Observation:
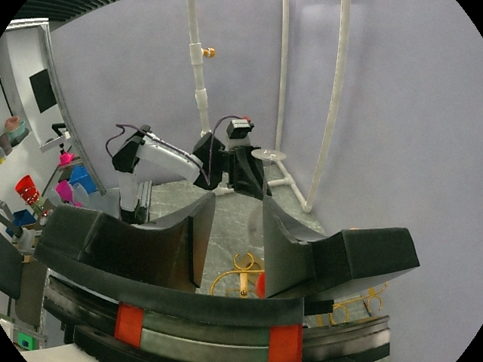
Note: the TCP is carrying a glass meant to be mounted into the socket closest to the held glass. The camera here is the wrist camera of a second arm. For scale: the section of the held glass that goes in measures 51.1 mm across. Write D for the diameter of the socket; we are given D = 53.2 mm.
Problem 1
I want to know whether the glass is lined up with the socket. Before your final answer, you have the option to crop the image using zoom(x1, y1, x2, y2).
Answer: zoom(180, 140, 350, 310)
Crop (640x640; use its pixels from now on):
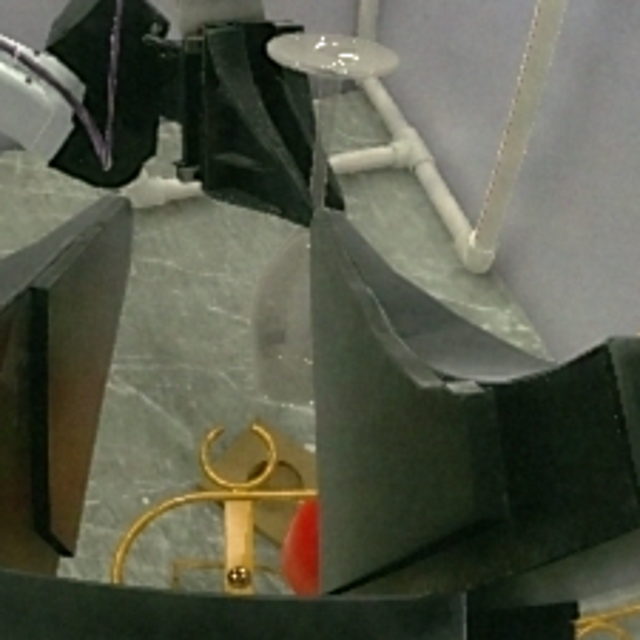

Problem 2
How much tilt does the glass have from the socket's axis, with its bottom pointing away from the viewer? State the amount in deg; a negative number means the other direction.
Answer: -18

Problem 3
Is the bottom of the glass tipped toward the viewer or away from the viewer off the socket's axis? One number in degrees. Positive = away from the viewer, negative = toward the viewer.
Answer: -18

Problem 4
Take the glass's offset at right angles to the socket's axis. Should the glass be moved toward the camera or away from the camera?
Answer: away from the camera

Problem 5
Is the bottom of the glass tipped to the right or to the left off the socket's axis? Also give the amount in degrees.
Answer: 1° left

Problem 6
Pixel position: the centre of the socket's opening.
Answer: [273, 485]

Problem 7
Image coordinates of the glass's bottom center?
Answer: [290, 381]

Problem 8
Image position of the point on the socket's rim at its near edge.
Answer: [269, 512]

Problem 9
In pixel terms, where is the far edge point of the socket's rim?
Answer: [277, 459]

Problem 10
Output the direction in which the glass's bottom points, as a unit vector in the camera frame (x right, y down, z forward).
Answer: [-0.07, 0.90, 0.42]

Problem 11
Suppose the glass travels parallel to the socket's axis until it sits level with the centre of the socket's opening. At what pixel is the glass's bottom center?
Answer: [271, 499]
